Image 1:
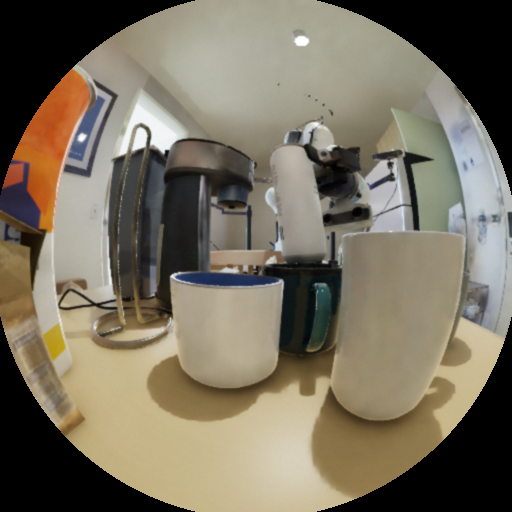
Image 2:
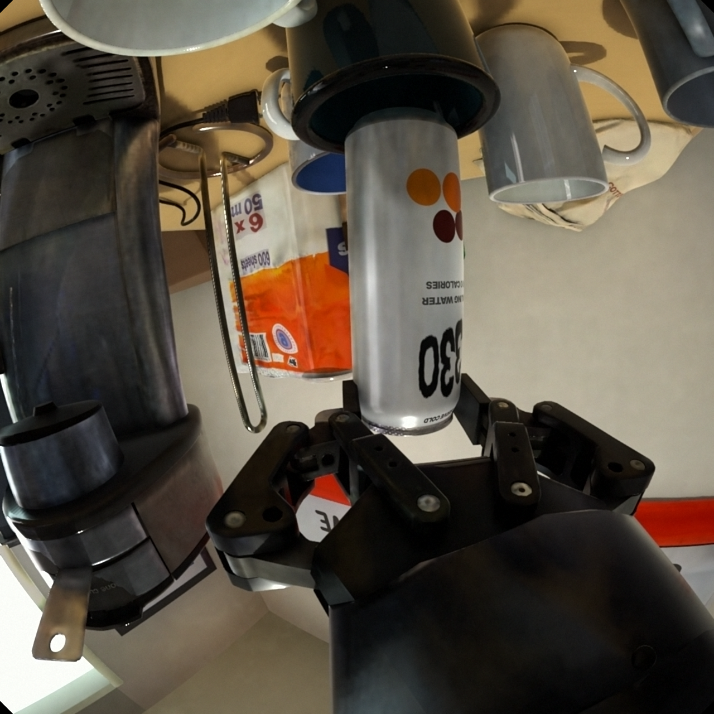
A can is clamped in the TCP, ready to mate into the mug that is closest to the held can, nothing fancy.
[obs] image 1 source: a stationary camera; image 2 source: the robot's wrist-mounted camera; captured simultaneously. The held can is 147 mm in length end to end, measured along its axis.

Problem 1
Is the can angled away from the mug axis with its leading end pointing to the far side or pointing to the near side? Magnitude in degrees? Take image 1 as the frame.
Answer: Near side, 2 deg
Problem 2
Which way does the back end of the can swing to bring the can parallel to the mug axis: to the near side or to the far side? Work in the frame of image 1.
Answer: Near side
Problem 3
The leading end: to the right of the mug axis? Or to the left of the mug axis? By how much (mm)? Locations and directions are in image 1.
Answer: Right, 1 mm
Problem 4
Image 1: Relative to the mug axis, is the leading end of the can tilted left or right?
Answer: Right
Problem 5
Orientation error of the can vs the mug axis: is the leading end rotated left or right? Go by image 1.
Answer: Right
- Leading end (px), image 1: (305, 261)
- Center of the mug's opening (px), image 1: (304, 265)
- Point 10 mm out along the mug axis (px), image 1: (304, 257)
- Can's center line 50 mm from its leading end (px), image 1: (301, 220)
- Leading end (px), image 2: (400, 126)
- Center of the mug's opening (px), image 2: (397, 119)
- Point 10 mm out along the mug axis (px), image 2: (400, 136)
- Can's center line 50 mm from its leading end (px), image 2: (406, 222)
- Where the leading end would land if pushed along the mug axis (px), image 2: (398, 119)
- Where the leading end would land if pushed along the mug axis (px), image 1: (305, 265)
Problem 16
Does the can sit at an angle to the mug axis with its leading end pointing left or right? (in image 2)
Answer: Right
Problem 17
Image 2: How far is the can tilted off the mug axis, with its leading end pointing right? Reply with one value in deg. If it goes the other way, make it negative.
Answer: 6
